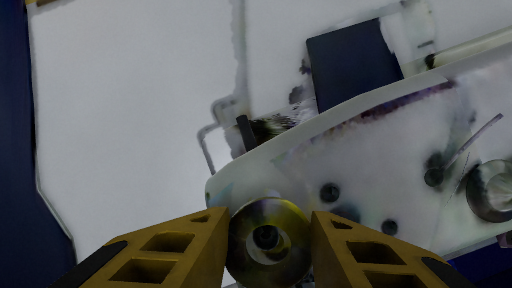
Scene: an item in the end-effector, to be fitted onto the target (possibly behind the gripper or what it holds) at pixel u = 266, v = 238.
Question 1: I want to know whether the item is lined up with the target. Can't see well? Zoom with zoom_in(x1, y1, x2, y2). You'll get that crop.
zoom_in(200, 158, 330, 288)
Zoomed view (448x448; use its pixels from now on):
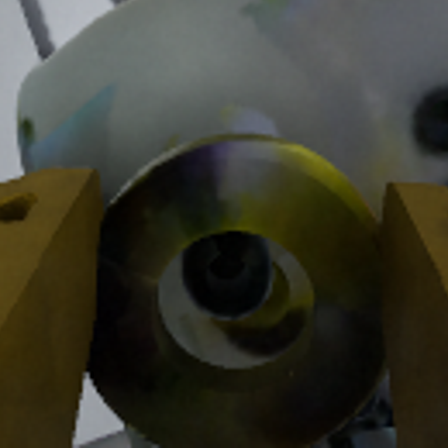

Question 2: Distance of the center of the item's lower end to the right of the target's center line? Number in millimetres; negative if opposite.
0.2

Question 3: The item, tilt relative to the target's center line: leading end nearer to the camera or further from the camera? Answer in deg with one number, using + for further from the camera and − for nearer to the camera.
-2

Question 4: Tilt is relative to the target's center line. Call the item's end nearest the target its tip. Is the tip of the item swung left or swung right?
It's swung right.

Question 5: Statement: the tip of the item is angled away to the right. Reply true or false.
true
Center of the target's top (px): (229, 276)
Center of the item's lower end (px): (232, 288)
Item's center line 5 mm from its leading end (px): (230, 309)
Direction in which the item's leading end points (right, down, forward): [0.07, -0.06, 1.00]
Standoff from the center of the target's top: 4.2 mm
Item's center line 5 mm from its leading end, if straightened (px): (235, 307)
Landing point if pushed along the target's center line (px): (230, 274)
